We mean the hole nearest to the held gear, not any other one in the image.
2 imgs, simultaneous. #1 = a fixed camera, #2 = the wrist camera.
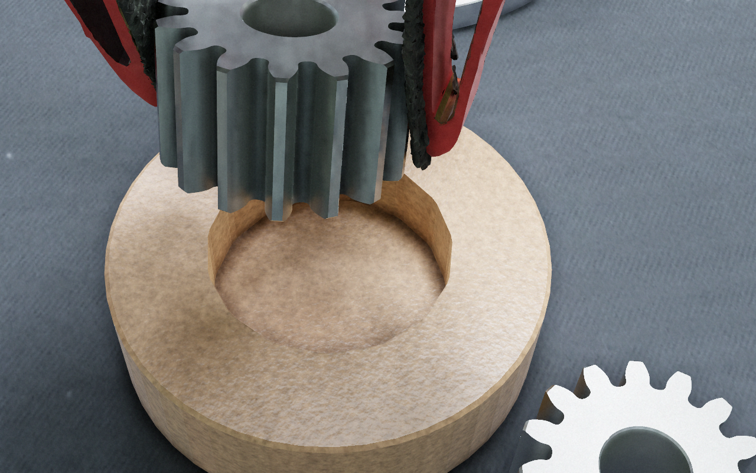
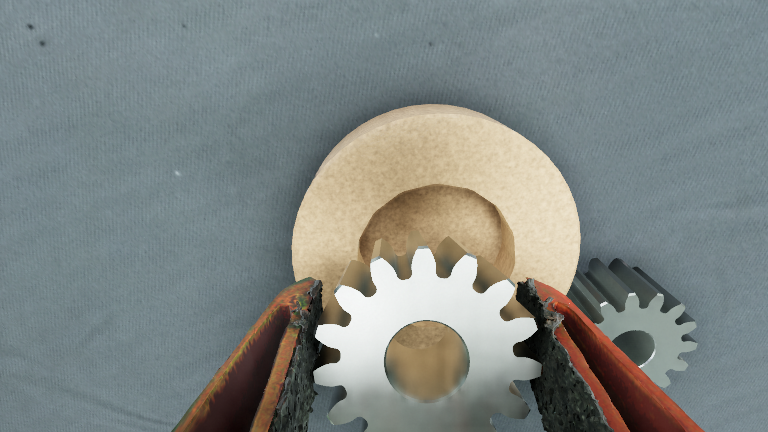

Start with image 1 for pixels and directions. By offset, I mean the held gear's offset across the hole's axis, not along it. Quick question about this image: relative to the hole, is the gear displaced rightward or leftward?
It's displaced leftward.
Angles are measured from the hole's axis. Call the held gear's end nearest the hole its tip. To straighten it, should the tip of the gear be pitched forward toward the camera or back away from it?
The tip should be pitched back away from the camera.
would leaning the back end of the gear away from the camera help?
no
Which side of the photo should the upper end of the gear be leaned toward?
The left.
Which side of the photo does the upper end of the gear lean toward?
The right.
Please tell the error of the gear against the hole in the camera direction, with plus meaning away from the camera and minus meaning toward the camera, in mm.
+0.8 mm
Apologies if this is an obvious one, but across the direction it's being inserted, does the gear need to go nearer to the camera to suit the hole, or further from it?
nearer
